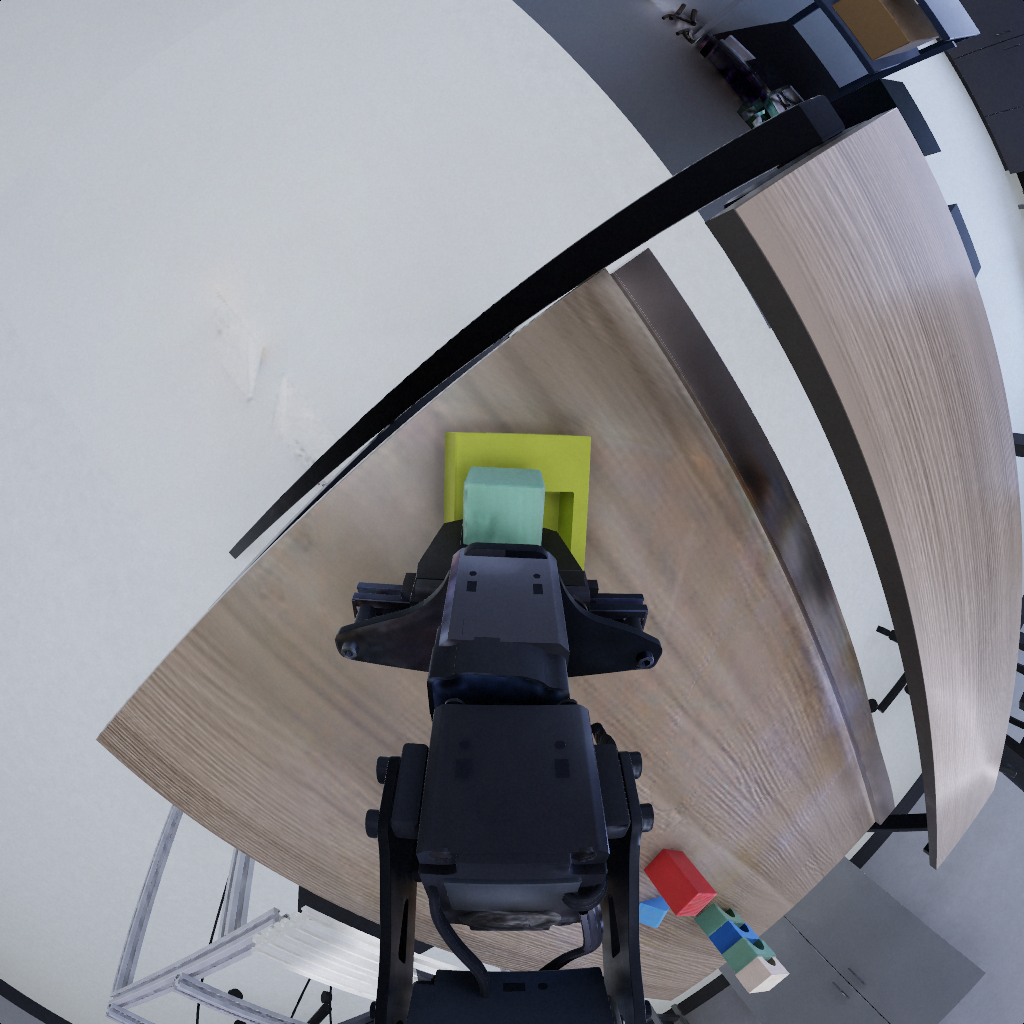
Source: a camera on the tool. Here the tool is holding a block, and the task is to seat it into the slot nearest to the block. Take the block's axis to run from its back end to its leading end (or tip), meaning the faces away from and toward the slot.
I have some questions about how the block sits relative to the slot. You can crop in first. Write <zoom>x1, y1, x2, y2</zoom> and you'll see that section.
<zoom>370, 330, 700, 660</zoom>
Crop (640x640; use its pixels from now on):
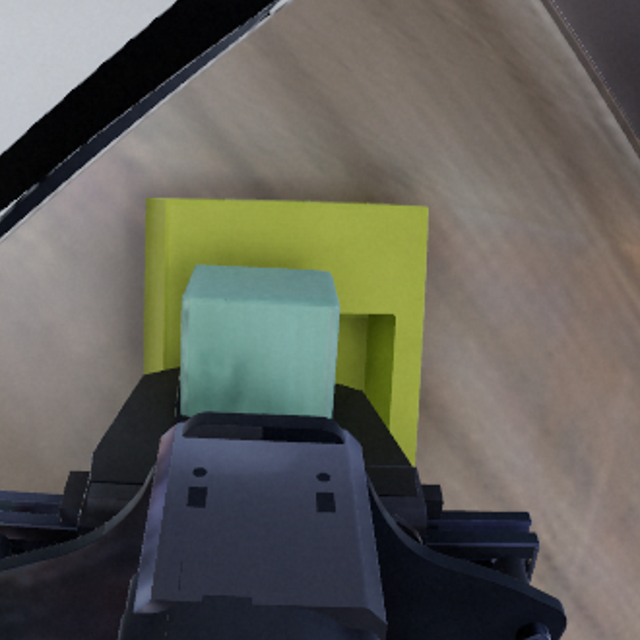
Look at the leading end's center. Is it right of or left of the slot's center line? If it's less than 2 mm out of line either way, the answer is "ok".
Left
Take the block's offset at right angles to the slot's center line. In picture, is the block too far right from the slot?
No
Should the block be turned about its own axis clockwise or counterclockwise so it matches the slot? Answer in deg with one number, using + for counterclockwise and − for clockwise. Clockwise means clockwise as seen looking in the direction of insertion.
0
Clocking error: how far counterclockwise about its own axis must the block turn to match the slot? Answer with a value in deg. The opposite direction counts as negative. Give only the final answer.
0
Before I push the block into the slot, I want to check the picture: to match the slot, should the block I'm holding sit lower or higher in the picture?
lower
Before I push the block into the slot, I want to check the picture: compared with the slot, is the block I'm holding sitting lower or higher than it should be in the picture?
higher
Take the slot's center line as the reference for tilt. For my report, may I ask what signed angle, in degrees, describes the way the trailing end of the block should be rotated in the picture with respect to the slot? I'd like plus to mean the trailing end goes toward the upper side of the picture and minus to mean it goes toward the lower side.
+6°
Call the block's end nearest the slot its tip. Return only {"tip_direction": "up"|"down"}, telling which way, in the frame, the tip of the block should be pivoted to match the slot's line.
{"tip_direction": "down"}
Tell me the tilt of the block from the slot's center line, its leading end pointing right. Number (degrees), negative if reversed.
15
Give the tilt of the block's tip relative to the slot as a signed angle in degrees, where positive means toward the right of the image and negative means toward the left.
+15°
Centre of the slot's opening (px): (326, 448)
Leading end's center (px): (257, 404)
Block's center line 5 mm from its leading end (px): (257, 411)
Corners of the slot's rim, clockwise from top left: (265, 313), (396, 312), (381, 567), (258, 578)
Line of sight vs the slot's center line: 25°
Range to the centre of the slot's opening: 23.1 cm
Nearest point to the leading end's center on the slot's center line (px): (340, 459)
